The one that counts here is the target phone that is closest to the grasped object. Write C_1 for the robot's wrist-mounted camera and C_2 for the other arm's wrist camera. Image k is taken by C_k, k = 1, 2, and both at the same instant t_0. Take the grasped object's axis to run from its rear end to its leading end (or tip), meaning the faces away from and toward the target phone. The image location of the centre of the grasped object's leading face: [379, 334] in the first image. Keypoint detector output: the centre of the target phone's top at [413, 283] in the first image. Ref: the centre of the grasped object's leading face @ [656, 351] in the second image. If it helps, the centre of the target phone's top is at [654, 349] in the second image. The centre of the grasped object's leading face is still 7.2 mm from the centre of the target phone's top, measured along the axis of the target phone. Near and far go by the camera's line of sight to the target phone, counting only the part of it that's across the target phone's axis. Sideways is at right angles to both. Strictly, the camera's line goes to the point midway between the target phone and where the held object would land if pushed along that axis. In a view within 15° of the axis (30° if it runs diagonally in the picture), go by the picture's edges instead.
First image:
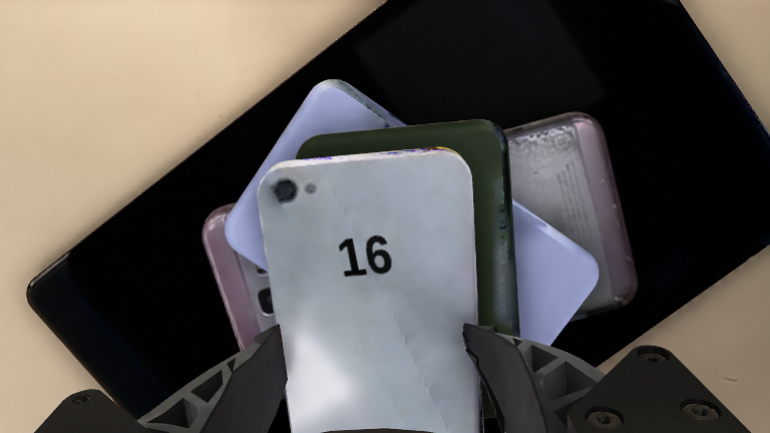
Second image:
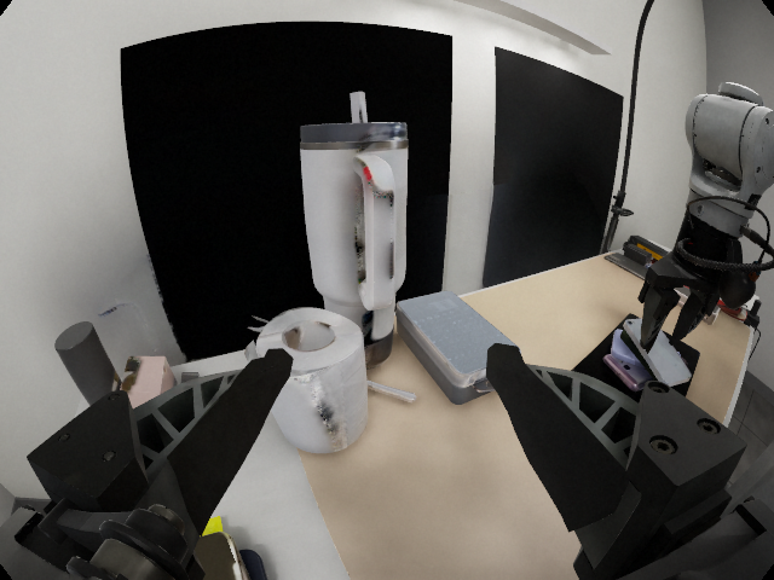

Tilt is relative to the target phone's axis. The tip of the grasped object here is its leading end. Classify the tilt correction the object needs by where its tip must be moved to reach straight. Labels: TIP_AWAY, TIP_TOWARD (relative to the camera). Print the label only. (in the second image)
TIP_TOWARD

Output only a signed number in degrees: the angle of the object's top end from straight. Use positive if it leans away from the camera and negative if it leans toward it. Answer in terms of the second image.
-5

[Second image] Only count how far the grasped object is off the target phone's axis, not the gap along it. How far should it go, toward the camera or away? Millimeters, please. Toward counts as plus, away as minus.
-17 mm

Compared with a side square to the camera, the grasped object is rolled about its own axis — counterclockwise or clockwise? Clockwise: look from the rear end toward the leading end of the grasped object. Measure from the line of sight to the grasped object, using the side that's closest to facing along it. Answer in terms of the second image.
Clockwise

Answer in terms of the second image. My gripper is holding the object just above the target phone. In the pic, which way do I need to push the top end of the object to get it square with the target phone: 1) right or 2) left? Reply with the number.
2

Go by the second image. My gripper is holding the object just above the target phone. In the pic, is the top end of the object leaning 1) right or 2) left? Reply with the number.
1

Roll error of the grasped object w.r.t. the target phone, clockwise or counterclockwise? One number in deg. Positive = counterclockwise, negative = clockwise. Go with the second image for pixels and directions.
0
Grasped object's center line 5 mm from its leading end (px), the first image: [379, 342]
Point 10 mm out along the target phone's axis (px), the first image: [415, 291]
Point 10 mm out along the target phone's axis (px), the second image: [657, 342]
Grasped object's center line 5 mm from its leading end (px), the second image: [658, 348]
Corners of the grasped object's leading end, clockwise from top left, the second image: [621, 324], [649, 321], [691, 380], [662, 388]
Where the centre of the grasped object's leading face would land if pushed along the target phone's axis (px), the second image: [654, 356]
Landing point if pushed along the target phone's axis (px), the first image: [379, 327]
